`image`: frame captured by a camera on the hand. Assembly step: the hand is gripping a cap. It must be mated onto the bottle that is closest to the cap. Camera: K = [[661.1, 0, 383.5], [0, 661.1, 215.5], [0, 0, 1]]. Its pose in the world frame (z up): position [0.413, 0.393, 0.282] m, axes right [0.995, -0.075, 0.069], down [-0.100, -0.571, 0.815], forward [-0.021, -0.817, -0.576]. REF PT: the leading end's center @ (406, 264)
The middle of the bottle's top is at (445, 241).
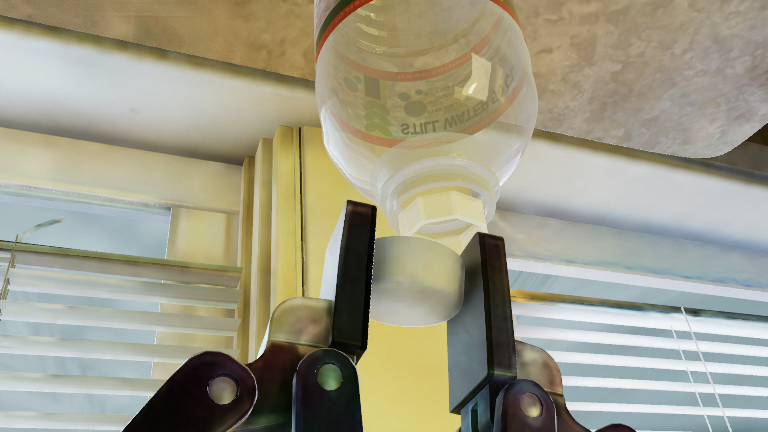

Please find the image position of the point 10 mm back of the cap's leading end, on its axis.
(403, 302)

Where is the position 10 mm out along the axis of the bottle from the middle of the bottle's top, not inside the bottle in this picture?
(450, 275)

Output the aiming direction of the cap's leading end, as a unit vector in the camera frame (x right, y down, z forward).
[0.09, -0.84, 0.54]

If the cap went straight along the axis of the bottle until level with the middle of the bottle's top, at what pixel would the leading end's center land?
(404, 242)

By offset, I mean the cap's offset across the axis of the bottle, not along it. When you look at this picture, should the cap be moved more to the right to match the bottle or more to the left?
right

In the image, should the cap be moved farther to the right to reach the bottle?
Yes

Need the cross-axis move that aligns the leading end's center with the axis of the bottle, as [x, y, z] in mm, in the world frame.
[10.3, -1.5, 0.0]

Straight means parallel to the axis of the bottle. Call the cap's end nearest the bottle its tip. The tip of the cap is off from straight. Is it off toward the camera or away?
toward

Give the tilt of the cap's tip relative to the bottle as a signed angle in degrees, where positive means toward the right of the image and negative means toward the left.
+9.2°

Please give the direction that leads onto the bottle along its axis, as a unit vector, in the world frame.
[0.00, 0.00, -1.00]

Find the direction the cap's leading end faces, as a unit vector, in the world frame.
[0.16, 0.03, -0.99]

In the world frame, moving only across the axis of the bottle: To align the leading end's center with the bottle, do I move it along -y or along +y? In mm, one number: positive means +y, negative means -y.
-1.5

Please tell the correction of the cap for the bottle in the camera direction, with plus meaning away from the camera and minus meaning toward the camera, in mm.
+1.9 mm

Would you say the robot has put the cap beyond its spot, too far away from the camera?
No
